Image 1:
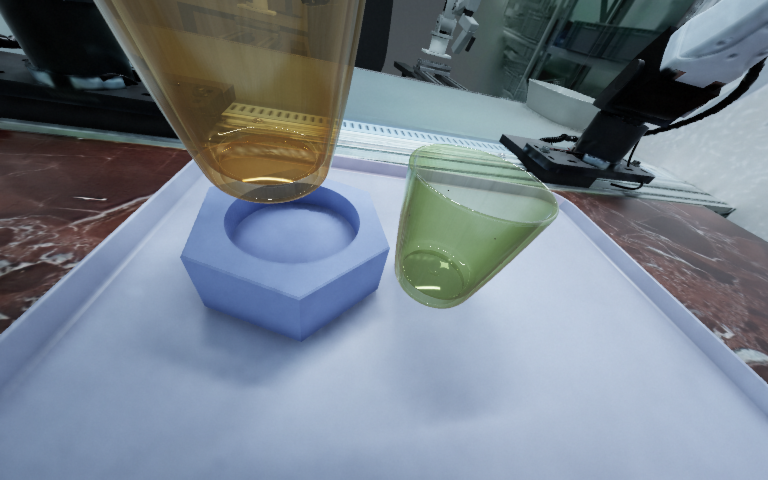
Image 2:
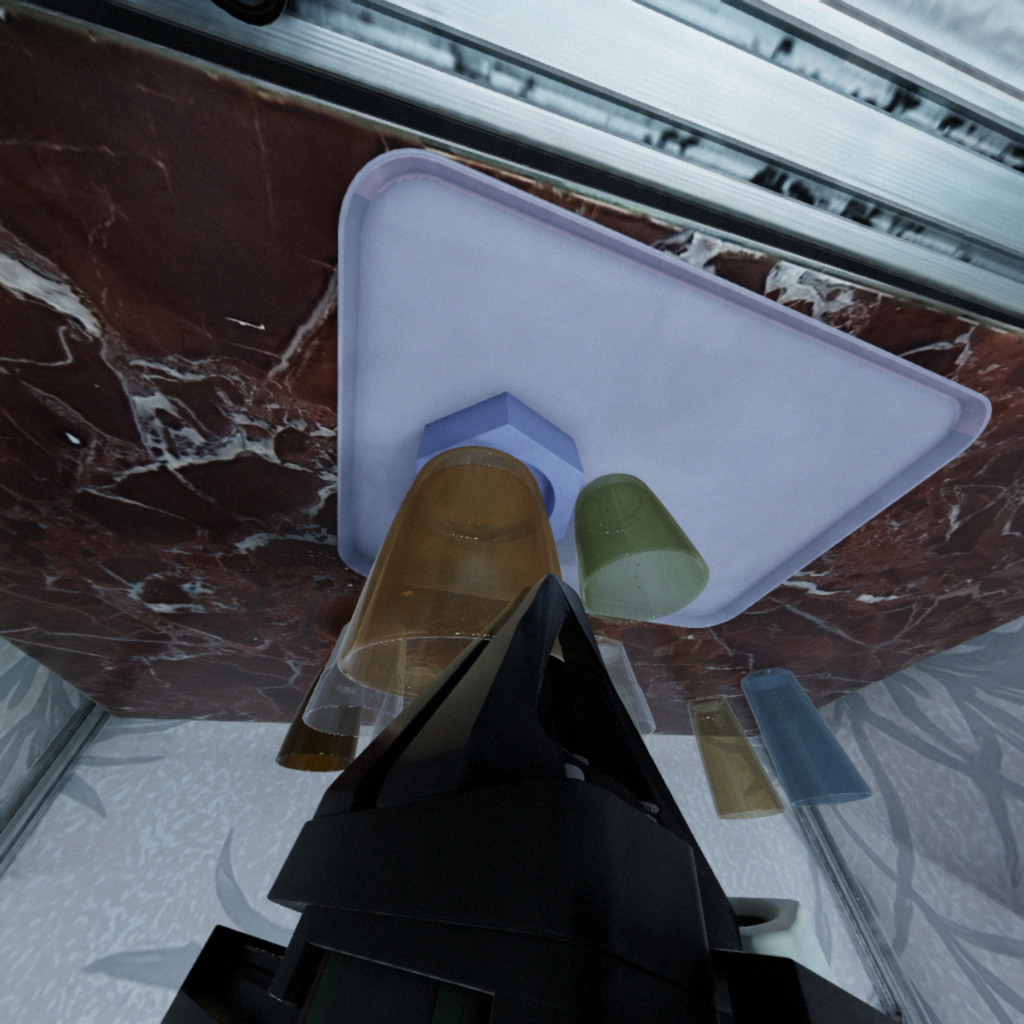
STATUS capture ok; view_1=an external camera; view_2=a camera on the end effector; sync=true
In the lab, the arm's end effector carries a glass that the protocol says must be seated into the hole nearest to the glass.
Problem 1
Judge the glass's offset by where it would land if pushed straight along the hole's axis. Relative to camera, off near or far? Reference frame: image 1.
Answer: Far

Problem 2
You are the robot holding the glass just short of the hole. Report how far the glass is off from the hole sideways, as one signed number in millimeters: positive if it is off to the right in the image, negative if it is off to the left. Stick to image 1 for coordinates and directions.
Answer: -11.0 mm

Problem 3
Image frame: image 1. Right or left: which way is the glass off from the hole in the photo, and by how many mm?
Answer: Left, 11.0 mm

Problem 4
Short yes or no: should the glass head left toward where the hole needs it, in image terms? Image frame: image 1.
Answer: No

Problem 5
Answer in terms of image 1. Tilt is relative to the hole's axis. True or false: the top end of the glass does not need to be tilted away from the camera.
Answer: False

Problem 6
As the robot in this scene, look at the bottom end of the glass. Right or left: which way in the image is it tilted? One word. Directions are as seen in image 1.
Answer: right

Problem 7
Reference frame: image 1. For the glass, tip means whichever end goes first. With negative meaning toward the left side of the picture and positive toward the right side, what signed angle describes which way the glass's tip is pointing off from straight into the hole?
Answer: +2°
